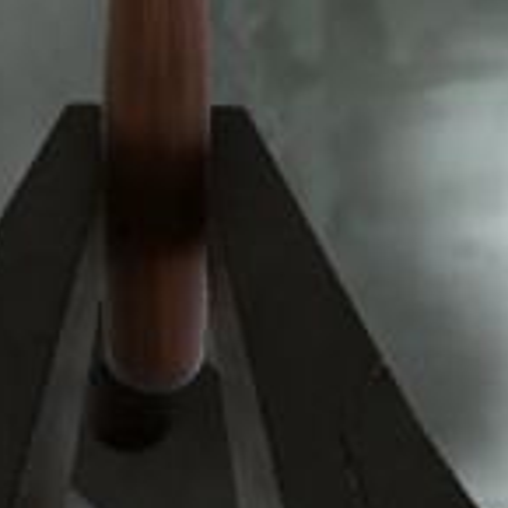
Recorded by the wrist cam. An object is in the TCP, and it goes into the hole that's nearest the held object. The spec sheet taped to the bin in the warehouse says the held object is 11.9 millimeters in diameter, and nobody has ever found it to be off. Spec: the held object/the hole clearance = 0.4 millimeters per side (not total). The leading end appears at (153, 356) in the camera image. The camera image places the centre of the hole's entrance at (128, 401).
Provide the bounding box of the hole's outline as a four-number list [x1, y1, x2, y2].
[79, 355, 178, 451]
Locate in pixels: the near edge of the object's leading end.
(154, 400)
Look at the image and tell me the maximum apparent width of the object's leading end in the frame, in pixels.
93 px
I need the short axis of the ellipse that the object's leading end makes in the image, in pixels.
85 px
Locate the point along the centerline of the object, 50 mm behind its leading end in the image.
(155, 82)
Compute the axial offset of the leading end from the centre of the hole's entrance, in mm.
12.4 mm
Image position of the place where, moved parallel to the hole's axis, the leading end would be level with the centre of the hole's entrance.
(153, 402)
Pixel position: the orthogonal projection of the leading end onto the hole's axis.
(127, 356)
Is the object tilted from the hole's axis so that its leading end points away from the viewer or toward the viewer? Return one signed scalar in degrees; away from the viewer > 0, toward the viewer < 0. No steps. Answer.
-3
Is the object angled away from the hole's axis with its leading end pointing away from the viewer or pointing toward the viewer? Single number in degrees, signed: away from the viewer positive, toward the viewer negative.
-3
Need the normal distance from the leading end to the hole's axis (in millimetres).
3.2 mm
